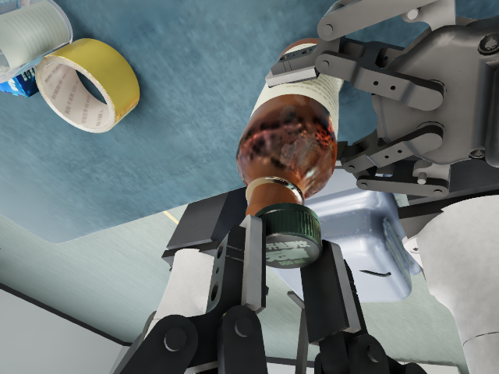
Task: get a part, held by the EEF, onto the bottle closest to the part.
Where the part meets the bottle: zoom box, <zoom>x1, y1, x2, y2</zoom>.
<zoom>210, 140, 380, 310</zoom>
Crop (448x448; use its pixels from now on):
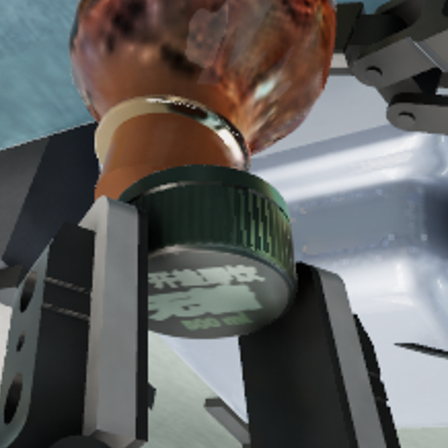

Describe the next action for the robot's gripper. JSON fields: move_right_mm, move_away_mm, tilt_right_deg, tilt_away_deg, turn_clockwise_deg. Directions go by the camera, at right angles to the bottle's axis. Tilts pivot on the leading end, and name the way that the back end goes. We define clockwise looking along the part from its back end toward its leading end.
{"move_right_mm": -8.1, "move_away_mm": 10.8, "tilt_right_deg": -10, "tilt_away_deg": 0, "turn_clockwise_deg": 0}

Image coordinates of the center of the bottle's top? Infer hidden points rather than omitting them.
[156, 208]

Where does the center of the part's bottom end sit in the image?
[199, 219]

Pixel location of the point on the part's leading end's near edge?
[213, 163]

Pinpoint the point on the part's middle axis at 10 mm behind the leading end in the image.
[201, 268]

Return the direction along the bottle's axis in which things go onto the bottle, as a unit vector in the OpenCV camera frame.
[0.23, -0.71, 0.67]

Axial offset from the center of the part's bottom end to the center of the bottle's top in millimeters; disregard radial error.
8.3 mm

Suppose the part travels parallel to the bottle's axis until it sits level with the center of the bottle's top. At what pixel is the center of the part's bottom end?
[205, 183]
